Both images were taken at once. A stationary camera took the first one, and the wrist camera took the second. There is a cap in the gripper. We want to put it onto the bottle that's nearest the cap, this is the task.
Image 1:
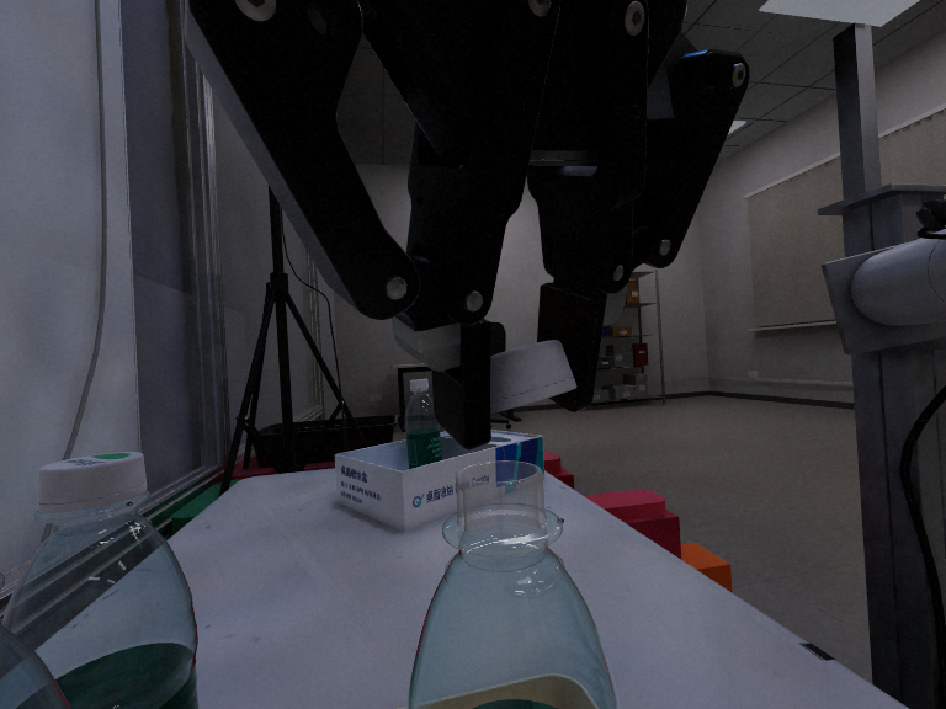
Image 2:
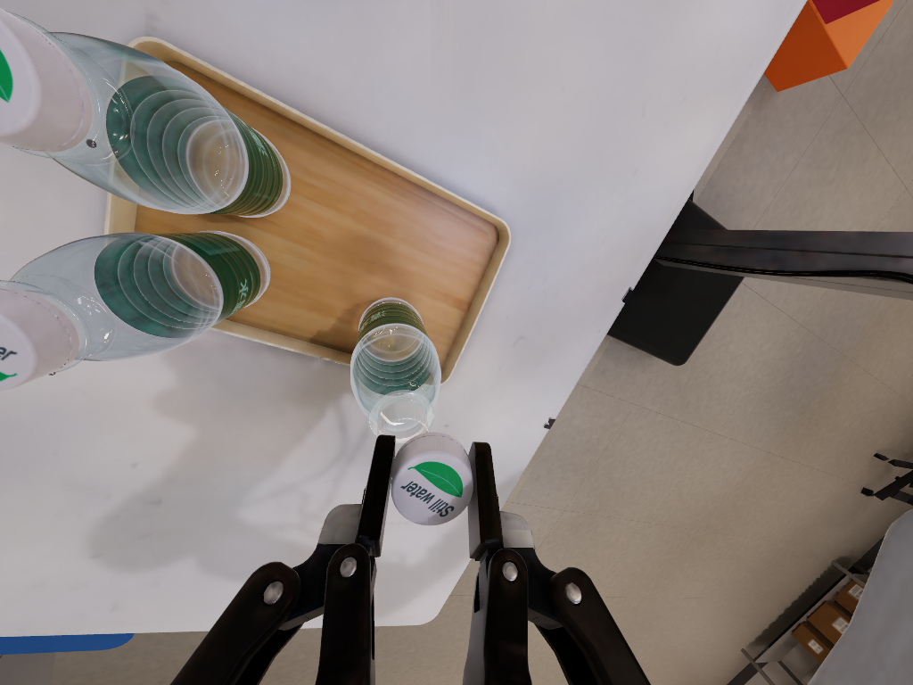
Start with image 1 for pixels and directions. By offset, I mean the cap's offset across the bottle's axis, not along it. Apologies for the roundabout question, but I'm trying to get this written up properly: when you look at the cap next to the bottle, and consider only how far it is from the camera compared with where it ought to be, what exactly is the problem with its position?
It's too far from the camera

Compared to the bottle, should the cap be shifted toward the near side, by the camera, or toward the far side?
Toward the near side, 5.6 mm.

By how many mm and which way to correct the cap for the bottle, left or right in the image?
8.8 mm left

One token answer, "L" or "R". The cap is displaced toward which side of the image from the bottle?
R

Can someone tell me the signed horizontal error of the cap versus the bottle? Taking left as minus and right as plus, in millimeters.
+8.8 mm

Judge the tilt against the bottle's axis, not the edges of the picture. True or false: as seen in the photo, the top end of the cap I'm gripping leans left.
True

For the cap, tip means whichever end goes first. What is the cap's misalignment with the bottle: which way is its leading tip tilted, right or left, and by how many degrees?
Right, 13 degrees

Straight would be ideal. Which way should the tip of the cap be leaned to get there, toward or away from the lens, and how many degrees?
Away from the lens, 5°
